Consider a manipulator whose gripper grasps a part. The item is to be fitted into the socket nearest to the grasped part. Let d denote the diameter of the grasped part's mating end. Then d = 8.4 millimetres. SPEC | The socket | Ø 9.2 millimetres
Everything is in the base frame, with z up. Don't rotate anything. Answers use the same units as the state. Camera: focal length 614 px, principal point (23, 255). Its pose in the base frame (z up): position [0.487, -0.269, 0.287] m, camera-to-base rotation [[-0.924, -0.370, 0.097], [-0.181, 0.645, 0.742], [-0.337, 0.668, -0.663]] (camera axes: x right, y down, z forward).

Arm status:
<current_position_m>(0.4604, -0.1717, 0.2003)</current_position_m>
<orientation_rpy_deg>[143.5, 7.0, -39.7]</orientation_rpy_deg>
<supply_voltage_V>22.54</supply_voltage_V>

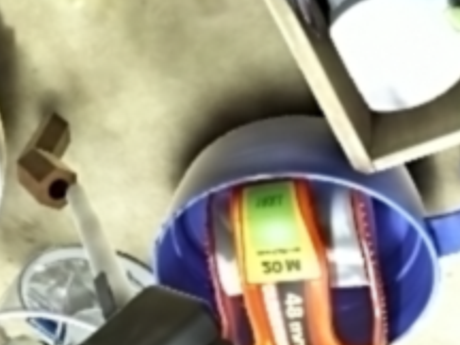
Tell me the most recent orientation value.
[143.5, 7.0, -39.7]
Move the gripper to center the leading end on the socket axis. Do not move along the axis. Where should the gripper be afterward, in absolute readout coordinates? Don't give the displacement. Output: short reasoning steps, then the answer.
Now at (0.4604, -0.1717, 0.2003)
Move by (0.0027, 0.0011, 0.0027)
x: 0.4604 + 0.0027 = 0.4631
y: -0.1717 + 0.0011 = -0.1706
z: 0.2003 + 0.0027 = 0.2030
Answer: (0.4631, -0.1706, 0.2030)
